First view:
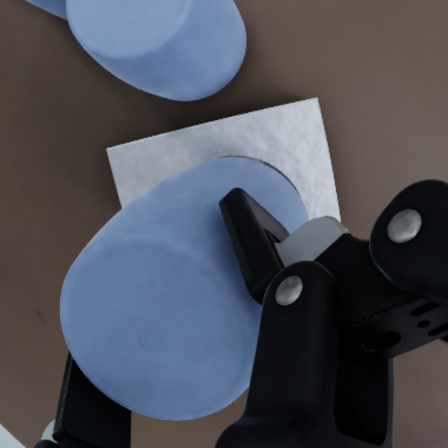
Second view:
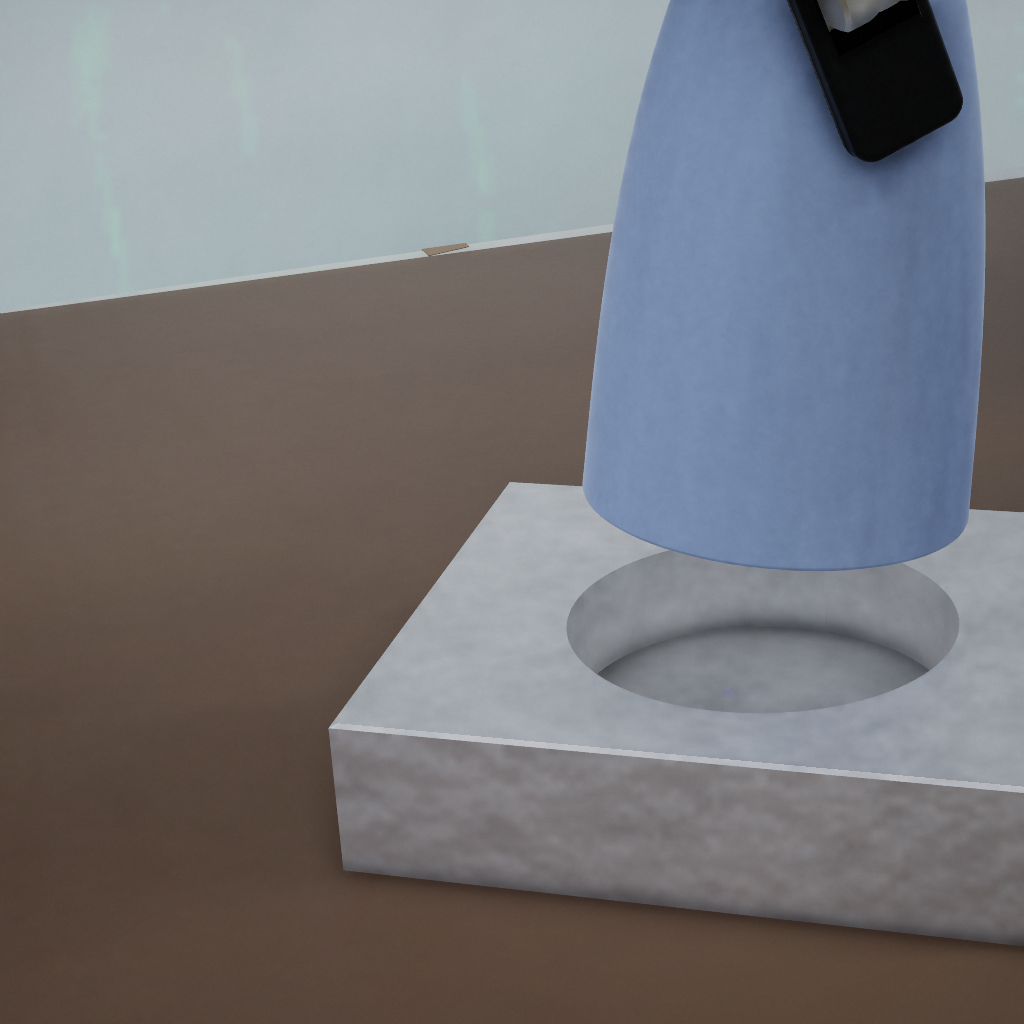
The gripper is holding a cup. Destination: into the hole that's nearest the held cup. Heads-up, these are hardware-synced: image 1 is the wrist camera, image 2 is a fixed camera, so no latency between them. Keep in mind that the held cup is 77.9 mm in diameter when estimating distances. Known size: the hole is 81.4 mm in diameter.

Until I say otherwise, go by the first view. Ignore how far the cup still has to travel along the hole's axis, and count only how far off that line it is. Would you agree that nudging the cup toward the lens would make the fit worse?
Yes
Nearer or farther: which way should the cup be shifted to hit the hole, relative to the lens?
Farther
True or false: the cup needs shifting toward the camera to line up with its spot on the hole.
False
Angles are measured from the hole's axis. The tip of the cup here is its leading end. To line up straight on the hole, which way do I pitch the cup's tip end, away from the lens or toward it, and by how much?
Toward the lens, 2°
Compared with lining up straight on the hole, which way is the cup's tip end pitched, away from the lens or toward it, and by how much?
Away from the lens, 2°
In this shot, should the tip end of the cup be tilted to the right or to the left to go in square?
It should be tilted to the left.
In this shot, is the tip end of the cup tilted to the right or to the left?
It's tilted to the right.
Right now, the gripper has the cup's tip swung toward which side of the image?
Right
